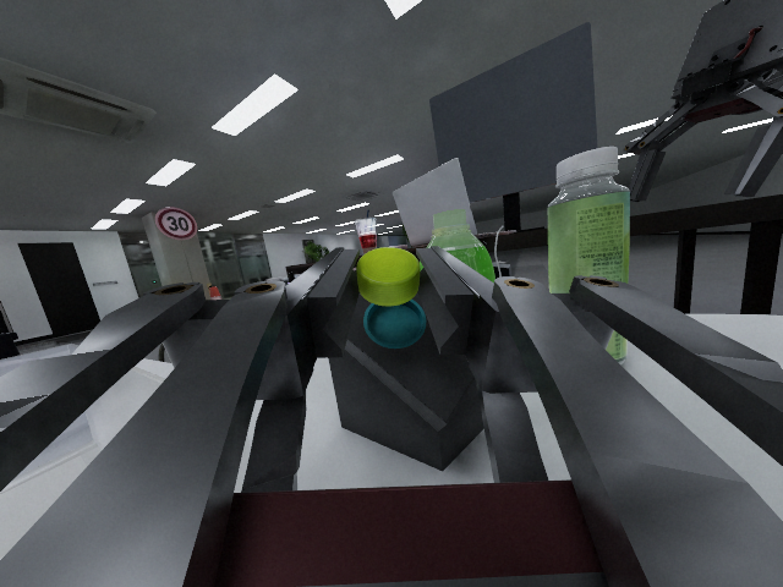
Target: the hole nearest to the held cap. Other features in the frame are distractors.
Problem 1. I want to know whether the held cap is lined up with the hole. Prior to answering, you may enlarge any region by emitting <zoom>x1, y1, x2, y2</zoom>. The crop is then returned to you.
<zoom>310, 220, 470, 380</zoom>
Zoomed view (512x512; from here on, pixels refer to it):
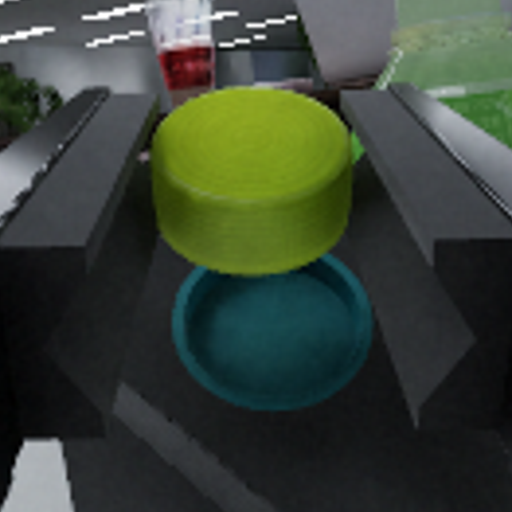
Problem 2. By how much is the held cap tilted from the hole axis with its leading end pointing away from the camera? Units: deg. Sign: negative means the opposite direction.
-8
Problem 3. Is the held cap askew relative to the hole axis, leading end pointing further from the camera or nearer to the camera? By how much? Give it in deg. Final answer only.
Nearer, 8°
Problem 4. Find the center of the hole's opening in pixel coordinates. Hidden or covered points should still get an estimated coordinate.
(272,317)
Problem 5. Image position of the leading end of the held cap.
(252,204)
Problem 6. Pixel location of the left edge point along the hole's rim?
(183,315)
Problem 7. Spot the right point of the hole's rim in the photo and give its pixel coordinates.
(361,318)
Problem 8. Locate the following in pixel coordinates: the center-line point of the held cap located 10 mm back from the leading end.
(251,154)
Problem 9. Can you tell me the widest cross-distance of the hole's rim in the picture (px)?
178 px
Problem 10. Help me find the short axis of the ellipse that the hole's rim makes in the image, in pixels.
153 px
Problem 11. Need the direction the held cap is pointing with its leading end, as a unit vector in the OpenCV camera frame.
[0.01, 0.72, 0.69]
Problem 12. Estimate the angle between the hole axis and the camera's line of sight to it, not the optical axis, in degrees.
31°
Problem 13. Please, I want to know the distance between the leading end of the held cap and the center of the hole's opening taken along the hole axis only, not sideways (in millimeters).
31.1 mm
